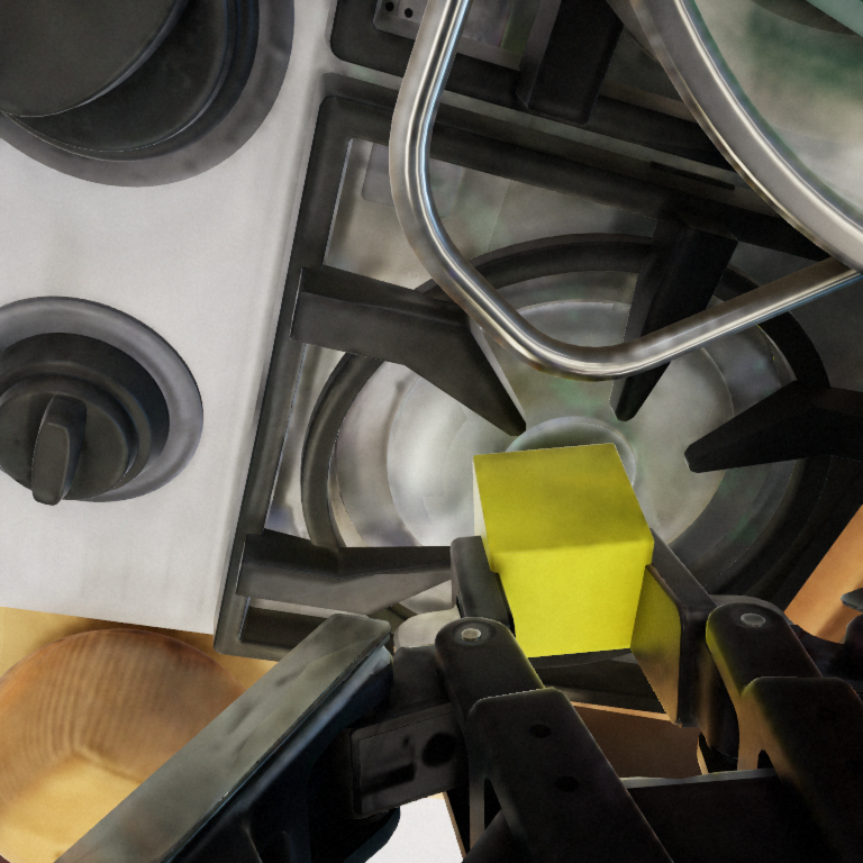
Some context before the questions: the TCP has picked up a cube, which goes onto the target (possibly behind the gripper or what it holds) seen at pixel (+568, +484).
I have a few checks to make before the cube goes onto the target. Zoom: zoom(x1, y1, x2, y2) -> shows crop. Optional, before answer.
zoom(390, 360, 720, 690)
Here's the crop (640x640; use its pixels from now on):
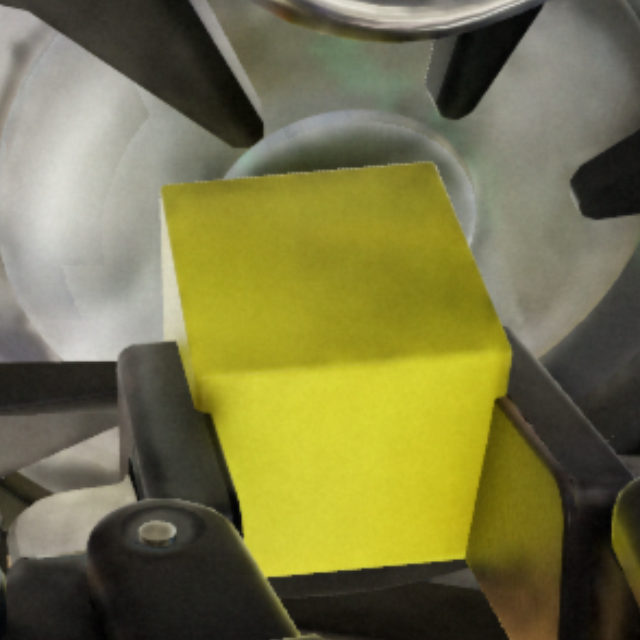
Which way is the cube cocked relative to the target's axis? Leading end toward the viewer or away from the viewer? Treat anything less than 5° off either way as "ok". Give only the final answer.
ok
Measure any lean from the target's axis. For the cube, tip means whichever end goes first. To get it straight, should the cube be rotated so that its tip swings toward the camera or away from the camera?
Away from the camera
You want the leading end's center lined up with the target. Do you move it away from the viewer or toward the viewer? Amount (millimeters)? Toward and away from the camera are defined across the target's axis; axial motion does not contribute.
2.1 mm away
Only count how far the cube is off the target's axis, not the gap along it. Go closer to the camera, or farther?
Farther.
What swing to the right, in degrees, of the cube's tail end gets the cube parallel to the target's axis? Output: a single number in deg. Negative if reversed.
0
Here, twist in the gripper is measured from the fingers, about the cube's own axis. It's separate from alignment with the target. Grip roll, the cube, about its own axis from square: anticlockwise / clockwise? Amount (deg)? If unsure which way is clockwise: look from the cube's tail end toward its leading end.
3° anticlockwise
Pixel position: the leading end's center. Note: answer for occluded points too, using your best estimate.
x=293, y=274
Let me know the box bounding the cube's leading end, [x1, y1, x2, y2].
[159, 158, 435, 381]
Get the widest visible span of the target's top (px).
261
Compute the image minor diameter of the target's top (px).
198
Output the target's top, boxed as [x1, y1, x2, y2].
[218, 134, 475, 338]
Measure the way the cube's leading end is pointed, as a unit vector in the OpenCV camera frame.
[-0.07, -0.59, 0.80]
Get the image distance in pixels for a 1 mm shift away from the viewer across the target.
6.8
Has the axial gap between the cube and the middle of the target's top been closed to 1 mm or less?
No
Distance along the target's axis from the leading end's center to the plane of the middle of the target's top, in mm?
5.4 mm
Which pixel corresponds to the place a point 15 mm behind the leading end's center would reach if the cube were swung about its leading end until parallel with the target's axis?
x=320, y=367
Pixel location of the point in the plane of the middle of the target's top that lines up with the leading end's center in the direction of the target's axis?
x=285, y=244
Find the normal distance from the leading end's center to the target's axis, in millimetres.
7.0
